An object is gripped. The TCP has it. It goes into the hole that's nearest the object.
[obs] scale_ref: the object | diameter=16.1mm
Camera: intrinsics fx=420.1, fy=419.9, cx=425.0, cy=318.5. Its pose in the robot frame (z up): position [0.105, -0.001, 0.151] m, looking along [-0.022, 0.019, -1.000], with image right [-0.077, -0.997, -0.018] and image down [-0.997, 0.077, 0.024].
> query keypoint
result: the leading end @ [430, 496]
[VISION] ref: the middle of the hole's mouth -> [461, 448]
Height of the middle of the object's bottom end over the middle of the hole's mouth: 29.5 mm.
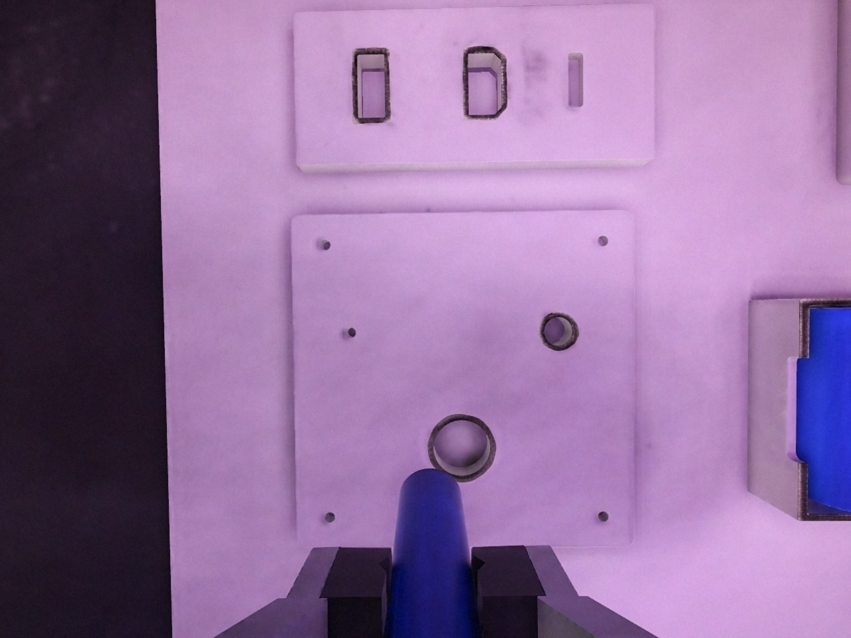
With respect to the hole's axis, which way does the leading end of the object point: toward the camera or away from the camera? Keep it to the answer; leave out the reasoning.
Toward
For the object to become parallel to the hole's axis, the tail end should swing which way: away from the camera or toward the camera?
Toward
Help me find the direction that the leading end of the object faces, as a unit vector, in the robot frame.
[0.12, 0.00, -0.99]
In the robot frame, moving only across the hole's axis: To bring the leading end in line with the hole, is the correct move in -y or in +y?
-y
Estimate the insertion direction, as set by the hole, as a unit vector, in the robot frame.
[0.00, 0.00, -1.00]
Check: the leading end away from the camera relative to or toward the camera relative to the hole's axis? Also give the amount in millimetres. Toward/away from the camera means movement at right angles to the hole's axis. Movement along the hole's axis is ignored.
Away, 1.7 mm
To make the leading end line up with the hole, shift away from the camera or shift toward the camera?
Toward
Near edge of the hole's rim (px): [459, 420]
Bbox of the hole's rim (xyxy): [433, 420, 490, 476]
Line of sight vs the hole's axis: 19 degrees
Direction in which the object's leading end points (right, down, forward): [0.01, -0.15, 0.99]
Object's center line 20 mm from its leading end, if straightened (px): [429, 538]
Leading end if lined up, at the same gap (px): [469, 486]
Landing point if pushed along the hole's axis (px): [431, 456]
